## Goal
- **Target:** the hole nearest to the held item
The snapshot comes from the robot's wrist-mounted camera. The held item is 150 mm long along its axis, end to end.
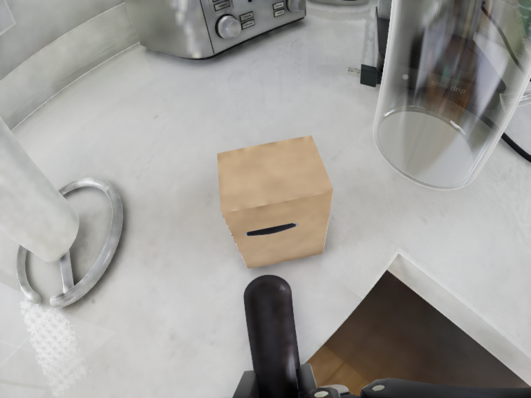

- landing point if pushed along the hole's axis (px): [259, 245]
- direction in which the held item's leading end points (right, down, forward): [-0.13, -0.75, 0.65]
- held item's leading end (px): [264, 275]
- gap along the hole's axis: 18.7 mm
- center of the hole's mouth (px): [271, 230]
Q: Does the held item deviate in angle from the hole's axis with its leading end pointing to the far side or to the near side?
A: far side
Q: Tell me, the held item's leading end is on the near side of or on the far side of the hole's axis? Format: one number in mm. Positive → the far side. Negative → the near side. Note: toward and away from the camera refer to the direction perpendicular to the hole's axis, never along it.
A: 15.1
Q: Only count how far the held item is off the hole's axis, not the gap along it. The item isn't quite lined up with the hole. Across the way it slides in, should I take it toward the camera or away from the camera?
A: toward
